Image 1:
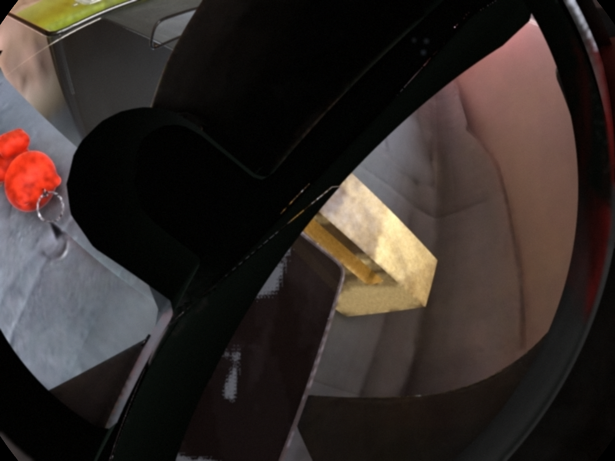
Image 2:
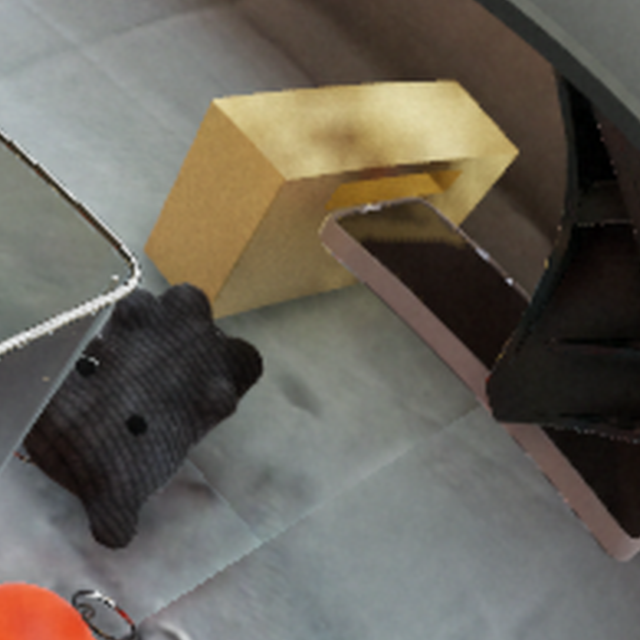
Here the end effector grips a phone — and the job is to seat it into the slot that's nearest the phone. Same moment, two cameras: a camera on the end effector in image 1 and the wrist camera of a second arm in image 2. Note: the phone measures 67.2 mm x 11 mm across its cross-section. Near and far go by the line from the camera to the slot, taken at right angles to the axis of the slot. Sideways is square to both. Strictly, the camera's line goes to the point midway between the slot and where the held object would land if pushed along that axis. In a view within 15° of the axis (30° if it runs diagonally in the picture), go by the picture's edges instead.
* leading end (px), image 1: [299, 235]
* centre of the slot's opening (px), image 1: [331, 245]
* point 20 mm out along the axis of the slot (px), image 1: [314, 274]
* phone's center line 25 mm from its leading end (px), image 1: [282, 273]
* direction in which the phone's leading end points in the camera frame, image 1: [0.31, -0.71, 0.63]
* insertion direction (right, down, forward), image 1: [0.47, -0.70, 0.54]
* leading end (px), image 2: [366, 212]
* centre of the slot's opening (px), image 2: [396, 187]
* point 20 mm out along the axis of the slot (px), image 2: [433, 232]
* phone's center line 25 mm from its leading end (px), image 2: [421, 261]
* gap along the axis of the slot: 4.3 mm
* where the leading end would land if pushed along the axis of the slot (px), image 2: [359, 203]
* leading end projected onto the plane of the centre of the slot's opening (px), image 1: [303, 229]

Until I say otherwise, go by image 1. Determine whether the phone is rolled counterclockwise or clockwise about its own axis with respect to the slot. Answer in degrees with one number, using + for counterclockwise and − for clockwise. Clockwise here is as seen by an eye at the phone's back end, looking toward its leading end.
-6.3

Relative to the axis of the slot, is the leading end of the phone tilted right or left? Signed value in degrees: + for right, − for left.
-8.8

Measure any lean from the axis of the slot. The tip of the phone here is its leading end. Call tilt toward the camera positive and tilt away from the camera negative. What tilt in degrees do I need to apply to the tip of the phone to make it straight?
+6.3°

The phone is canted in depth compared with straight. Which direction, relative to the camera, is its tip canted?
Away from the camera

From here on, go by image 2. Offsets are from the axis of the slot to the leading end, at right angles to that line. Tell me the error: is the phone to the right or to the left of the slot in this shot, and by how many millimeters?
To the left, 15.2 millimeters

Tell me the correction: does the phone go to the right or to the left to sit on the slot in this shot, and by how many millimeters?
To the right, 15.2 millimeters
